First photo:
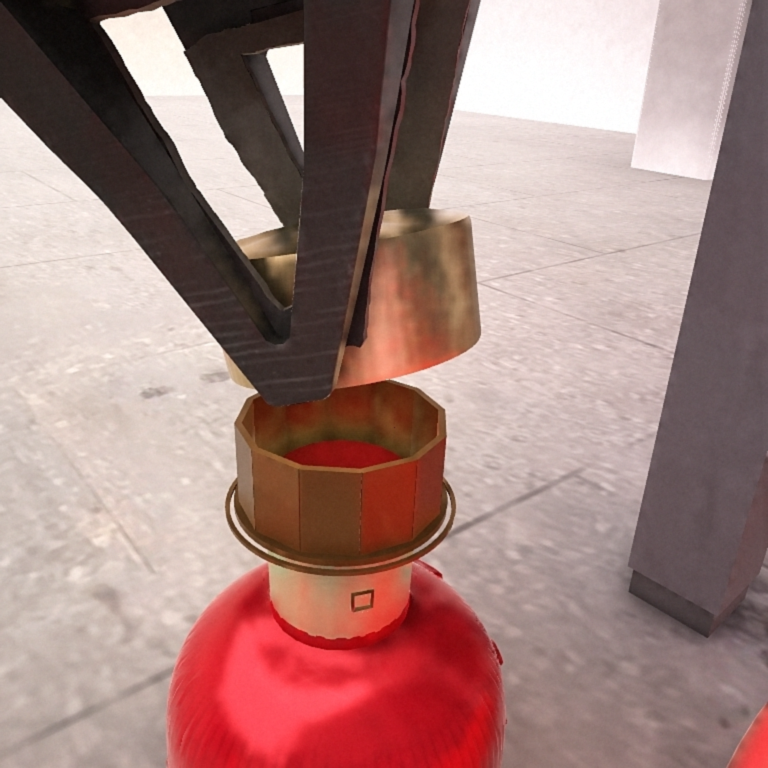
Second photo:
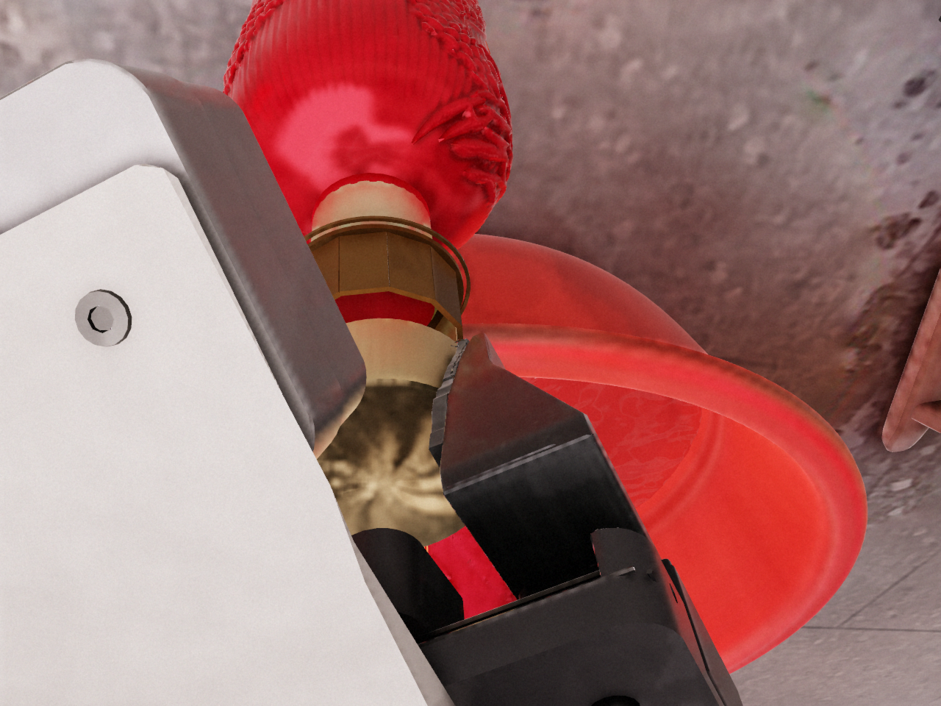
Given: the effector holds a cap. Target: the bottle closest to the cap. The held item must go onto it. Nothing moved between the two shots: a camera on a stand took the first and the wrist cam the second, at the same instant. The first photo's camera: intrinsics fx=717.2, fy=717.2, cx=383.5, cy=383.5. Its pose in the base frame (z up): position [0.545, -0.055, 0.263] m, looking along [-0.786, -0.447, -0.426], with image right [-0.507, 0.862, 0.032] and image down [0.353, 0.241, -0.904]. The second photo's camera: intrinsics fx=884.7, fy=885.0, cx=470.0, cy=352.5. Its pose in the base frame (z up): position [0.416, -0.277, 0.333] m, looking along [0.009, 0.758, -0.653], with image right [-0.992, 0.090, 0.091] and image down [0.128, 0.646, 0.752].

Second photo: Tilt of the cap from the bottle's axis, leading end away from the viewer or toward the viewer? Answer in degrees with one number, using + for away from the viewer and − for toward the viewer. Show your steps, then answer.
Leading end at [381, 406]
20 mm back along its center line: [382, 466]
If it were straight, that would be at [383, 481]
The difference has a component of 12.7 px toward the viewer
At about 2.68 px/mm, that's 12.7 / 2.68 = 4.7 mm
Its tail end leans asin(4.7 / 20) = 14° that way, so its leading end points away from the viewer
=> 14
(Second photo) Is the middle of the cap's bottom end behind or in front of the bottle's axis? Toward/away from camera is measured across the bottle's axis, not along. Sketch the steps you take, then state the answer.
The second photo: leading end at [381, 406], bottle at [376, 351]
The first photo: leading end at [355, 351], bottle at [343, 415]
Let g be the gap along the axis, d the offset away from the second photo's camera, and s the offset to the right in the second photo
s ≈ 0.7 mm
In the second photo it looks 12.3 mm out along the axis: 0.75 g + 0.66 d = 12.3
In the first photo it looks 12.1 mm out along the axis: 0.88 g - 0.31 d + 0.35 s = 12.1
Solving: g = 14.3 mm, d = 2.4 mm
=> behind
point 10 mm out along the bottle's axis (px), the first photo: [343, 369]
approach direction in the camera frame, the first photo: [-0.03, 0.90, 0.43]
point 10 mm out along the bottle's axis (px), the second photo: [377, 384]
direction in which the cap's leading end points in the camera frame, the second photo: [-0.10, -0.58, 0.81]
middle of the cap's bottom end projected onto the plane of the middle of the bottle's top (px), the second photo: [379, 357]
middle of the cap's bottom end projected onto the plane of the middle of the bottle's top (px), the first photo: [354, 418]
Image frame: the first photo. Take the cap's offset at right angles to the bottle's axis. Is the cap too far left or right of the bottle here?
right
